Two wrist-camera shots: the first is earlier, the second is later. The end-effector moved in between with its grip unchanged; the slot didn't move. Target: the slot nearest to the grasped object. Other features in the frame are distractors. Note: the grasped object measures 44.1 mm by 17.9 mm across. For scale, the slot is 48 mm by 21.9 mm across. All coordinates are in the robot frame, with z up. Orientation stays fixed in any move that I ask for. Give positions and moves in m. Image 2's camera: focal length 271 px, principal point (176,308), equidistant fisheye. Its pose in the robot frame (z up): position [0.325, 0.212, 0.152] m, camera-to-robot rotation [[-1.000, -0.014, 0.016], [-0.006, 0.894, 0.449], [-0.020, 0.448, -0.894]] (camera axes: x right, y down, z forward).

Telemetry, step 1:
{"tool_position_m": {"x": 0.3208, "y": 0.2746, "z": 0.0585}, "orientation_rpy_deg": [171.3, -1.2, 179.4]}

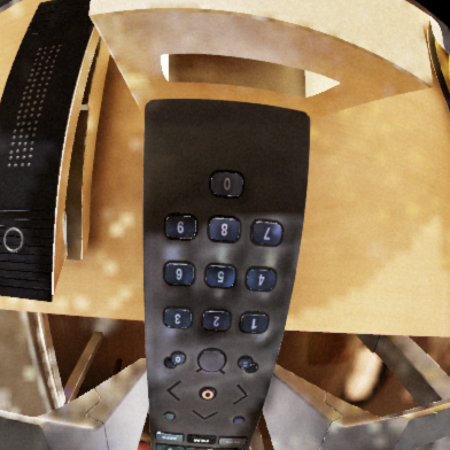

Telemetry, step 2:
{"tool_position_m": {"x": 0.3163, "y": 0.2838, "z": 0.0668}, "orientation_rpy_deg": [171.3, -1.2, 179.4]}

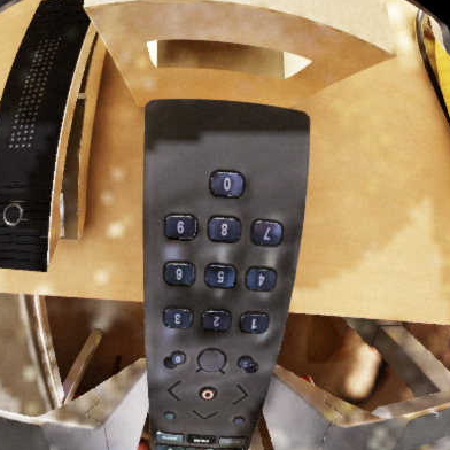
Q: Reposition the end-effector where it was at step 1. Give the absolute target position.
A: {"x": 0.3208, "y": 0.2746, "z": 0.0585}
